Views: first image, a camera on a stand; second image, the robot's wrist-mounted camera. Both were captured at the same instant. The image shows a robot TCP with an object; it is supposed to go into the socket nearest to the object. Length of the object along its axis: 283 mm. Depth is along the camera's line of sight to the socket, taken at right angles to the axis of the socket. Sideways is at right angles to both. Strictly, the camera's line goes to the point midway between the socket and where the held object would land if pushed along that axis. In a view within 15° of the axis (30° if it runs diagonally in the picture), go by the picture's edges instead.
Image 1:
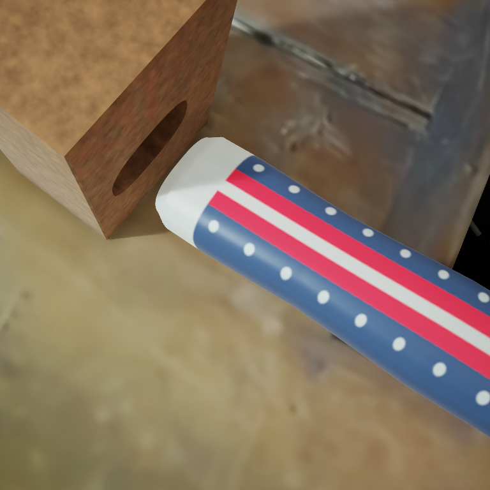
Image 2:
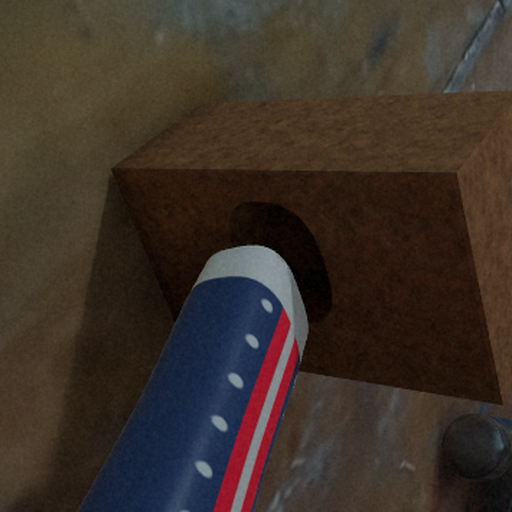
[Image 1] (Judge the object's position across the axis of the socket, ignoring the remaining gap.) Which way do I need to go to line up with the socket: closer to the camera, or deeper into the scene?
Deeper into the scene.

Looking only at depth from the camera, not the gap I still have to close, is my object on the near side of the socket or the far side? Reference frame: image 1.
It's on the near side.

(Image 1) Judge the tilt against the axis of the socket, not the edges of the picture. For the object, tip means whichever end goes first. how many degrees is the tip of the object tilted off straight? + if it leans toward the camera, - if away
-19°

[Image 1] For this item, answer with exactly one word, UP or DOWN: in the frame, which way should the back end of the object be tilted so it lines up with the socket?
DOWN

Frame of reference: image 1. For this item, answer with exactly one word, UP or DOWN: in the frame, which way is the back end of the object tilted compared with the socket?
UP
